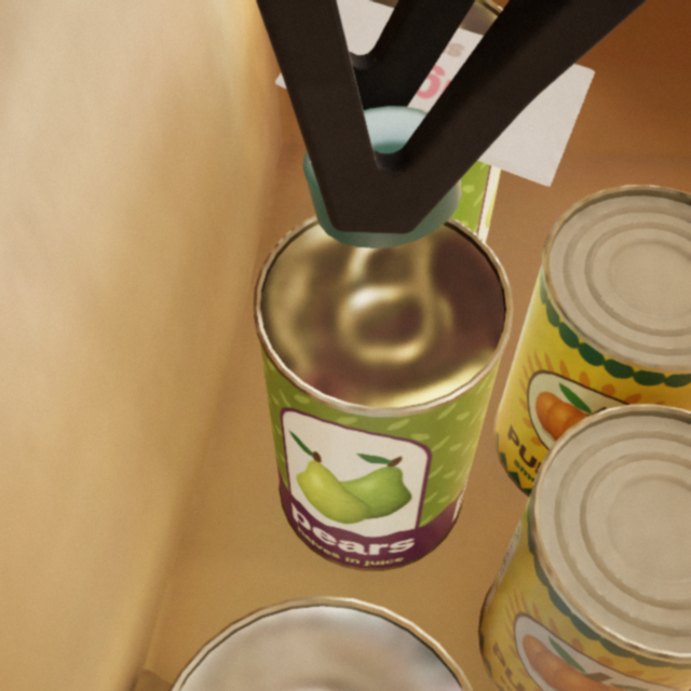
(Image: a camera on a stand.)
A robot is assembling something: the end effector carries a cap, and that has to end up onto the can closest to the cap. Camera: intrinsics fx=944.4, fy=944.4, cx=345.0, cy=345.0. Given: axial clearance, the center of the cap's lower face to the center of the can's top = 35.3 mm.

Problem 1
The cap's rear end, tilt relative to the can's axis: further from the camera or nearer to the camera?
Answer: further
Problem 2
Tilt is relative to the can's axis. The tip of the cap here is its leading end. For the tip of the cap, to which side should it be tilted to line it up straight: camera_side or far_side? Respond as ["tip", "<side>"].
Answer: ["tip", "far_side"]
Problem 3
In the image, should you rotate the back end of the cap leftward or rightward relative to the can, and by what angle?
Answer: Rightward, 12°
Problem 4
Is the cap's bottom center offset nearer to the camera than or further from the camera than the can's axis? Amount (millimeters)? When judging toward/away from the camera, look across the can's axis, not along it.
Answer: nearer, 0.4 mm
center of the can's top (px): (382, 303)
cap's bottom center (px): (387, 198)
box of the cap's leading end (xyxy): [315, 153, 461, 248]
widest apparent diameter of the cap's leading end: 148 px
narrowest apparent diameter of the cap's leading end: 92 px
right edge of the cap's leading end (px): (461, 190)
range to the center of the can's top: 20.9 cm
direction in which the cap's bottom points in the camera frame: [0.19, 0.67, 0.72]
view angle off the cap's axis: 52 deg
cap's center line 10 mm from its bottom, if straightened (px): (389, 161)
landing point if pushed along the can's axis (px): (381, 304)
